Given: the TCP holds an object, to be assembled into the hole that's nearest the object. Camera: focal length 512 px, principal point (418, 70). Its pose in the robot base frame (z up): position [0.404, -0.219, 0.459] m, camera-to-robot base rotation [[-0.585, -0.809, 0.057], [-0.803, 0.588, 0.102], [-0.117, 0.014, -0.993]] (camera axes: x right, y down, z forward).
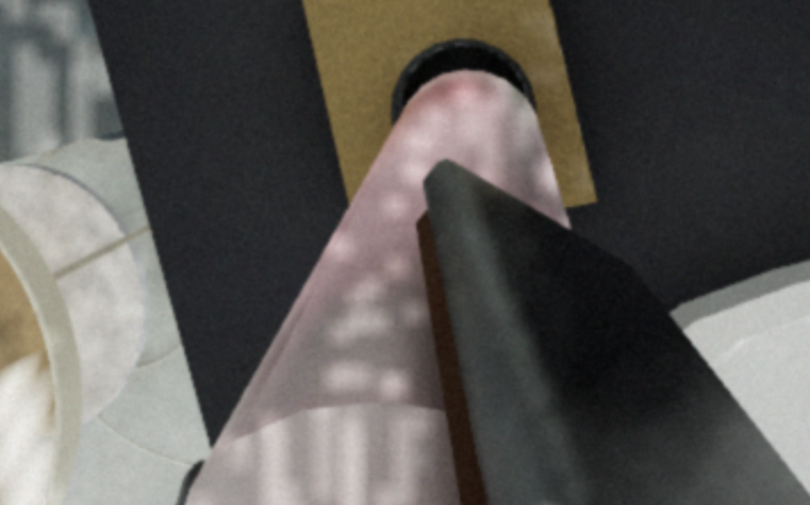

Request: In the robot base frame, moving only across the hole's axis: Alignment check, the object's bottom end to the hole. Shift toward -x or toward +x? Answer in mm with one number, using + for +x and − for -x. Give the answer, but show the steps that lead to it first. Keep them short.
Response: Move to the right ≈ -2.0 mm, along [-0.59, -0.81, 0.00]
Move toward the bottom of the picture ≈ -7.1 mm, along [-0.81, 0.59, 0.00]
x: -2.0 × -0.59 + -7.1 × -0.81 = 6.9 mm
So: 6.9

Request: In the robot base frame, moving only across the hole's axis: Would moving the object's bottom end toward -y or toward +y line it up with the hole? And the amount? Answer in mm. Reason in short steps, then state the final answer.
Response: Move to the right ≈ -2.0 mm, along [-0.59, -0.81, 0.00]
Move toward the bottom of the picture ≈ -7.1 mm, along [-0.81, 0.59, 0.00]
y: -2.0 × -0.81 + -7.1 × 0.59 = -2.6 mm
So: 2.6 mm -y

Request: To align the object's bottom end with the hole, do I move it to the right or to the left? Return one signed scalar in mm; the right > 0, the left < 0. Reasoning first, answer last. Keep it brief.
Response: Leading end at (468, 138), hole at (462, 111)
Gap along the axis ≈ 9.5 mm
Pushed straight in, it lands at (468, 134)
Its miss has a component of 6.7 px to the right
Scale that way ≈ 3.27 px/mm
Offset = 6.7 / 3.27 = 2.0 mm
So: -2.0

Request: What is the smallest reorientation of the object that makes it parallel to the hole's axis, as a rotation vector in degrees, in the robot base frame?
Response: [7, 8, 0]

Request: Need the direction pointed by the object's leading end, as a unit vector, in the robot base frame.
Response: [0.14, -0.12, -0.98]

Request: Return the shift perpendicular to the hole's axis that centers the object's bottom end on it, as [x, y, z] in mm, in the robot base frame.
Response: [6.9, -2.5, 0.0]

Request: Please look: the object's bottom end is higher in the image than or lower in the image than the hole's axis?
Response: Lower

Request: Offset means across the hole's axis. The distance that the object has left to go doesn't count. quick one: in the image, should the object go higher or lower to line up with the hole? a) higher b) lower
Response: a

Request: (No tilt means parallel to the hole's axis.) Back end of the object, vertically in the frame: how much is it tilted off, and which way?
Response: 11°, down

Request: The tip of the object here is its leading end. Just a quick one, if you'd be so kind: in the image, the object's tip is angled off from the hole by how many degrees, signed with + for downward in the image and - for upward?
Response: -11°

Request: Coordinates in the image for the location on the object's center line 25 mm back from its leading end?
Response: (464, 173)

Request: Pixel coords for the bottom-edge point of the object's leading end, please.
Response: (468, 204)

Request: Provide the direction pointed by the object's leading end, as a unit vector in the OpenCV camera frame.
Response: [0.13, -0.20, 0.97]

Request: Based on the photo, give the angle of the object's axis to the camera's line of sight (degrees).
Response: 19
